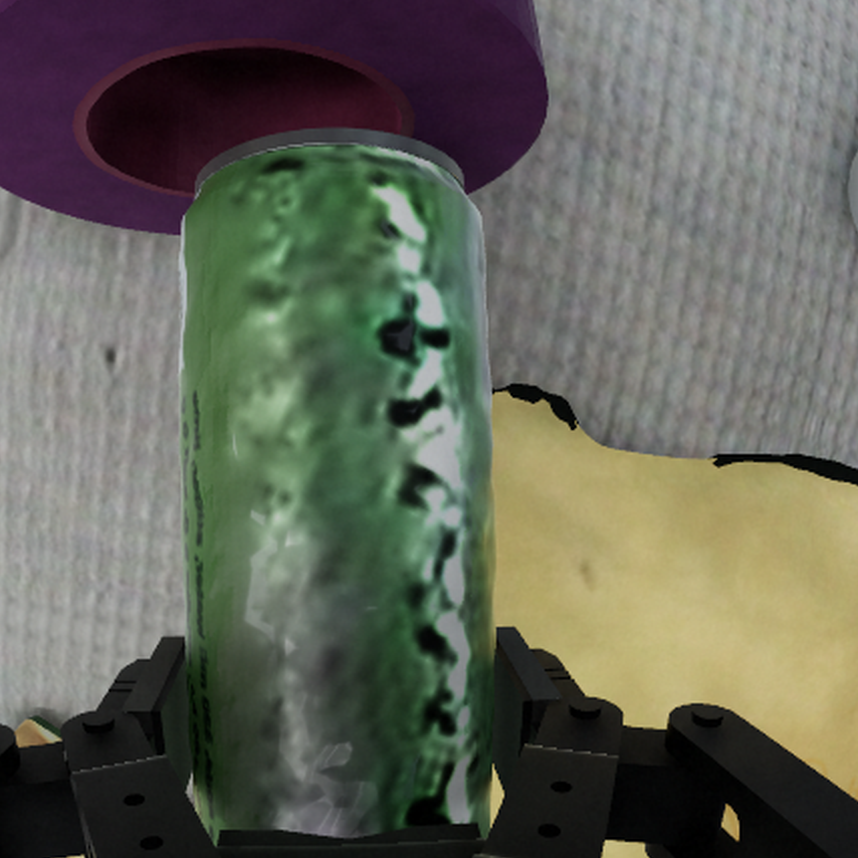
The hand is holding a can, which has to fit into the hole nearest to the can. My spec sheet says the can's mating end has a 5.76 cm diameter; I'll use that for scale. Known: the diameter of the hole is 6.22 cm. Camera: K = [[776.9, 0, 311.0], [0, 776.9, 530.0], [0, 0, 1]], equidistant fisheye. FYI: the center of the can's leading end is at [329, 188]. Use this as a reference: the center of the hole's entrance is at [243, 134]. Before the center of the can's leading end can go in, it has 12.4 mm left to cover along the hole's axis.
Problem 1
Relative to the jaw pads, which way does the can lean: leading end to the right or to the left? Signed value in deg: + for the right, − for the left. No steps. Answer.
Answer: 0.4
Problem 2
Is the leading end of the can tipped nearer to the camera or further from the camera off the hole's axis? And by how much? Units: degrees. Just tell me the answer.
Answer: 1.4° nearer
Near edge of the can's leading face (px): [337, 126]
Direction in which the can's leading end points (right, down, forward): [-0.02, -1.00, -0.03]
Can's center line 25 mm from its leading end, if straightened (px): [332, 309]
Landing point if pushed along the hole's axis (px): [327, 133]
